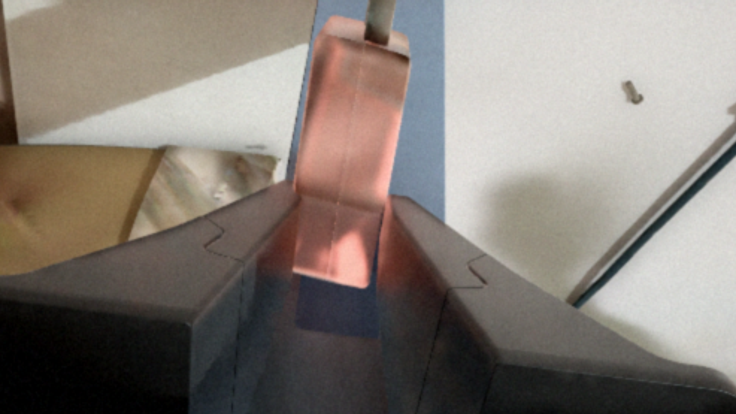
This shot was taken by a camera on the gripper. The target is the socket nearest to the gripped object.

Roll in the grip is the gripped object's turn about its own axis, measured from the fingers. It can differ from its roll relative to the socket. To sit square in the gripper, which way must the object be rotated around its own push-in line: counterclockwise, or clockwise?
It must be rotated counterclockwise, by 2 degrees.
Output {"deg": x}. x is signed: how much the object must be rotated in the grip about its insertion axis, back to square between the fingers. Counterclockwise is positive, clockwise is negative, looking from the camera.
{"deg": 2}
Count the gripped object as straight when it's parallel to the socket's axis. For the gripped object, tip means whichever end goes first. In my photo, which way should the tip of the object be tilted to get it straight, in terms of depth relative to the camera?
Away from the camera
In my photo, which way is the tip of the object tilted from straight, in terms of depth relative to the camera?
Toward the camera
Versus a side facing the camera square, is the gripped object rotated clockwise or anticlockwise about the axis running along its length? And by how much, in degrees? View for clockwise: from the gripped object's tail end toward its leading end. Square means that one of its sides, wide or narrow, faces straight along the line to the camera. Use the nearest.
0 deg
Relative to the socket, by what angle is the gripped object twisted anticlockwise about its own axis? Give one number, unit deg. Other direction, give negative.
-3
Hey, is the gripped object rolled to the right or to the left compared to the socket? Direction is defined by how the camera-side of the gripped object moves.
Left
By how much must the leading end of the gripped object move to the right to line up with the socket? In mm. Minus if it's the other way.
+4.1
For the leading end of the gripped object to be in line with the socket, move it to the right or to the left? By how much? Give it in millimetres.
Right, 4.1 mm
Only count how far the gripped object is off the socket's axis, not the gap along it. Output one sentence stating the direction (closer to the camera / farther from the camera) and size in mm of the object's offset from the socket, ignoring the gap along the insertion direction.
The object is 5.3 mm closer to the camera.
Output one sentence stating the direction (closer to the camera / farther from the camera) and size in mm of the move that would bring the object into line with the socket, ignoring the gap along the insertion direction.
Move it 5.3 mm farther from the camera.
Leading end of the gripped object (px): (330, 262)
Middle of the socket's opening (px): (351, 262)
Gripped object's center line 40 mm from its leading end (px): (367, 53)
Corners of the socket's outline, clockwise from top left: (313, 191), (401, 205), (395, 342), (293, 328)
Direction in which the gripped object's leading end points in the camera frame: [-0.18, 0.93, 0.32]
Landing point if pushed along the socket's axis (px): (327, 277)
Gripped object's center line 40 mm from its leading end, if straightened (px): (364, 101)
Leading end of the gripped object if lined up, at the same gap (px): (355, 246)
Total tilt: 28 deg
